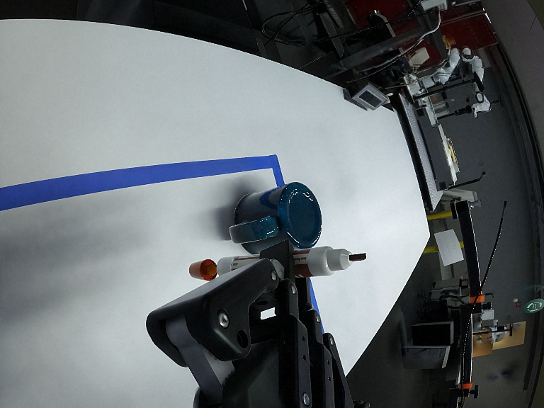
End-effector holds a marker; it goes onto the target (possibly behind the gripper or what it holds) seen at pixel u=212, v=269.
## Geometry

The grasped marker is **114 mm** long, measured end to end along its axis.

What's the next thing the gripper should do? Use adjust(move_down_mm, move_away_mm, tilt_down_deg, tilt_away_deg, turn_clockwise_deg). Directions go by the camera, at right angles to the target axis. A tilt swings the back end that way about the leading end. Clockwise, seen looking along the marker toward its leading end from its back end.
adjust(0.7, 0.4, 0, -4, 0)
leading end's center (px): (225, 268)
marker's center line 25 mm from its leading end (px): (247, 267)
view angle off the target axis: 34°
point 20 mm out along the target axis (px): (226, 269)
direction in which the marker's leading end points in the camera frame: [-0.77, 0.20, 0.61]
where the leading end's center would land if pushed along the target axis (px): (212, 269)
